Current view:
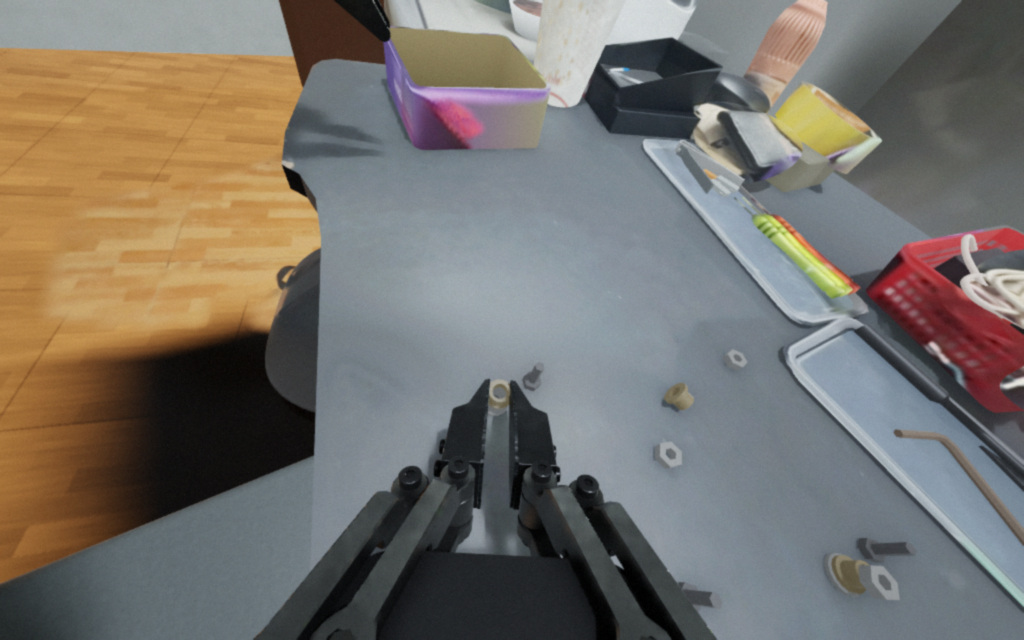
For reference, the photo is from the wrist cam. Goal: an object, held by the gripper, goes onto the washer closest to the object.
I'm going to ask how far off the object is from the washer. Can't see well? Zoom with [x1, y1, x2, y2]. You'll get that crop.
[450, 350, 550, 450]
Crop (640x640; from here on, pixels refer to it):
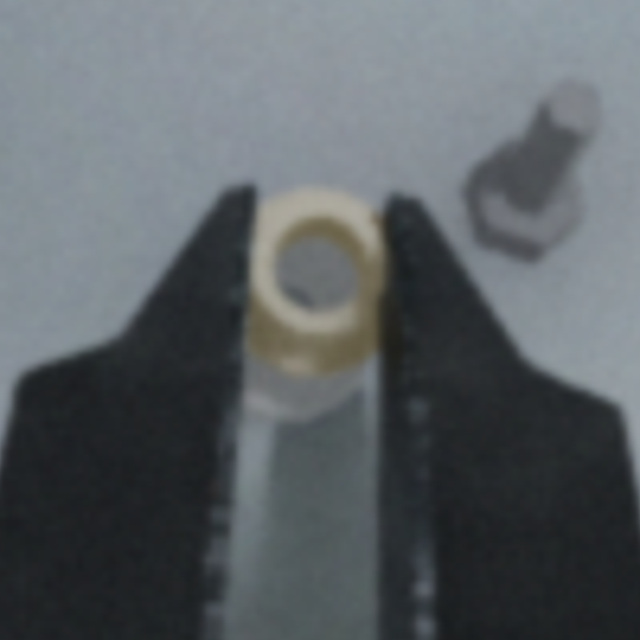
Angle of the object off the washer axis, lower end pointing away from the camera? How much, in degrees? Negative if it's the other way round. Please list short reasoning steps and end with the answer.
Lower end at (313, 283)
10 mm back along its center line: (320, 261)
If it were straight, that would be at (335, 228)
The difference has a component of 34.0 px nearer to the camera
At about 12.69 px/mm, that's 34.0 / 12.69 = 2.7 mm
Its top leans asin(2.7 / 10) = 16° that way, so its lower end points further from the camera
=> 16
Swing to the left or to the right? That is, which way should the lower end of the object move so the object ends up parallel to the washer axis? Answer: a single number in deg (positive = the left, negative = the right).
1
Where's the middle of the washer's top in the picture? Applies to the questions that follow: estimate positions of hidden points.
(281, 314)
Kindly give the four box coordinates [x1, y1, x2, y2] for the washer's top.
[180, 221, 380, 413]
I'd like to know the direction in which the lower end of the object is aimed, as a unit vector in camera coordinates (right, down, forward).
[-0.08, 0.36, 0.93]
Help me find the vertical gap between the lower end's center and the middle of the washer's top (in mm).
7.0 mm
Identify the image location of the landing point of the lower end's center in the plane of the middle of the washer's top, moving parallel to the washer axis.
(300, 319)
